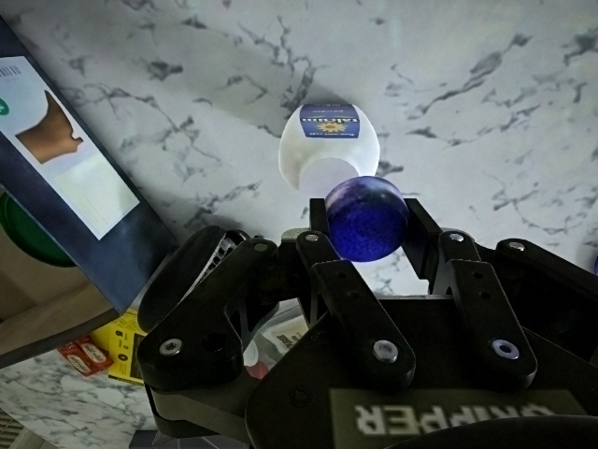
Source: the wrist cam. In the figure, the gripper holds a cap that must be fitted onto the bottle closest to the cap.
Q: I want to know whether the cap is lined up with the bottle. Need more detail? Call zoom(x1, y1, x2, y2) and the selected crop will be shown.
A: zoom(260, 100, 490, 330)
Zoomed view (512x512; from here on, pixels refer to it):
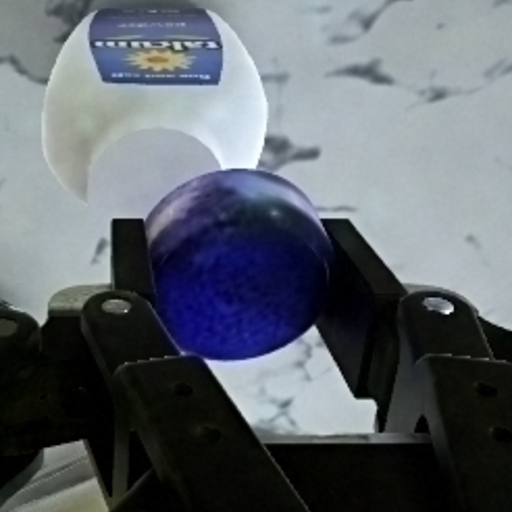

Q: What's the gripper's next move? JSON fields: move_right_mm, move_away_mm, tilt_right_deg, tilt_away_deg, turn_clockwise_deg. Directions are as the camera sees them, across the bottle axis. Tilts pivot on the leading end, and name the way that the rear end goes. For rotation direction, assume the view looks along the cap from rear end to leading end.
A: {"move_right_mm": -15.2, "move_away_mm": 0.9, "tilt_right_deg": -3, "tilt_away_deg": -7, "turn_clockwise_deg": 0}

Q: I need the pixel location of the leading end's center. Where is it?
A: [227, 249]

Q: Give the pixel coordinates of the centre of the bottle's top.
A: [155, 194]

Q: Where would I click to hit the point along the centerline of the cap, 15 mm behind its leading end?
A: [238, 291]

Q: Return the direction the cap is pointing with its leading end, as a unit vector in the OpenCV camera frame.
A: [-0.01, -0.59, 0.81]

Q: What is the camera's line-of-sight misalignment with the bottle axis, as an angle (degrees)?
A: 24 degrees

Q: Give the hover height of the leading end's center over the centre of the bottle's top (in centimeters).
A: 3.64 cm

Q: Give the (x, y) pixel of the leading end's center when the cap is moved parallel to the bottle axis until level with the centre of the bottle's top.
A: [213, 183]

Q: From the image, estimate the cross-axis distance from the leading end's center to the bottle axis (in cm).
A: 1.52 cm

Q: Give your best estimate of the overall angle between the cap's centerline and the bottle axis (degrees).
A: 8 degrees
